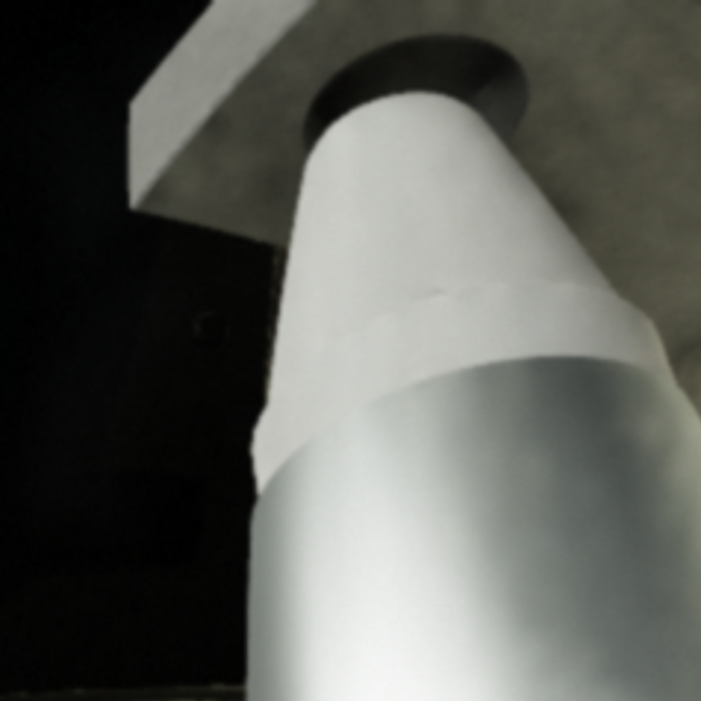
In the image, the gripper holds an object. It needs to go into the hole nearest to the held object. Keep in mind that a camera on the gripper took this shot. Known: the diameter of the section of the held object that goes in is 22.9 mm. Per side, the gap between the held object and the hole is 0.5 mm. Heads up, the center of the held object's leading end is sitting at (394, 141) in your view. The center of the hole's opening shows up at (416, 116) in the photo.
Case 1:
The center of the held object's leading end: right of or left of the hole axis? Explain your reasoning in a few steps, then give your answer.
Leading end at (394, 141), hole at (416, 116)
Gap along the axis ≈ 6.6 mm
Pushed straight in, it lands at (386, 105)
Its miss has a component of 27.2 px left
Scale that way ≈ 9.89 px/mm
Offset = 27.2 / 9.89 = 2.8 mm
=> Left

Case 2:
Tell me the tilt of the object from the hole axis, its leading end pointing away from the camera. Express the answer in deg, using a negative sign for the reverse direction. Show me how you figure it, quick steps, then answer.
Leading end at (394, 141)
50 mm back along its center line: (488, 536)
If it were straight, that would be at (485, 523)
The difference has a component of 13.8 px farther from the camera
At about 5.08 px/mm, that's 13.8 / 5.08 = 2.7 mm
Its back end leans asin(2.7 / 50) = 3° that way, so its leading end points closer to the camera
=> -3

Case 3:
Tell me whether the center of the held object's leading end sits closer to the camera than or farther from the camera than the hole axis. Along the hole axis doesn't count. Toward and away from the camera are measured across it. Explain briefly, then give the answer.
Leading end at (394, 141), hole at (416, 116)
Gap along the axis ≈ 6.6 mm
Pushed straight in, it lands at (386, 105)
Its miss has a component of 18.0 px closer to the camera
Scale that way ≈ 6.28 px/mm
Offset = 18.0 / 6.28 = 2.9 mm
=> Closer

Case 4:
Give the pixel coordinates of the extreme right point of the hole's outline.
(529, 89)

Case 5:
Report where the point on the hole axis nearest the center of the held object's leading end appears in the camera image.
(424, 151)
